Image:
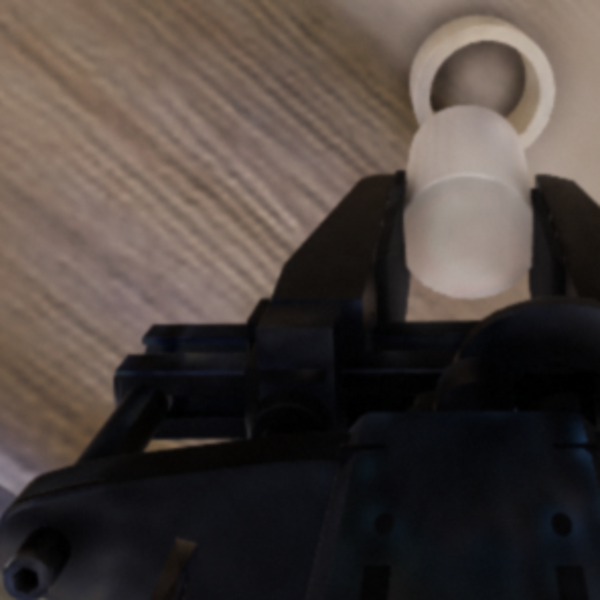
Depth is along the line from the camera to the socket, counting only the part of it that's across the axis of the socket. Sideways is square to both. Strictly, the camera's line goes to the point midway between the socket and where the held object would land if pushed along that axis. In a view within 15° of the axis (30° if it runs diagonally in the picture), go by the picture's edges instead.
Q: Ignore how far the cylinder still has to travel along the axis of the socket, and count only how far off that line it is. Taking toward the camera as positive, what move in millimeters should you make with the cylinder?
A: 4.6 mm

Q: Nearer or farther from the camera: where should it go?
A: nearer

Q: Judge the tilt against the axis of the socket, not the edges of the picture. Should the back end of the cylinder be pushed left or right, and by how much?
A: Right, 11.3°

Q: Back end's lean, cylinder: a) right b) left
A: b

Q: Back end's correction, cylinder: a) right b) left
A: a

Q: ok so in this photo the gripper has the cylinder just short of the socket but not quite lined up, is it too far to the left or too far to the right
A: too far to the left
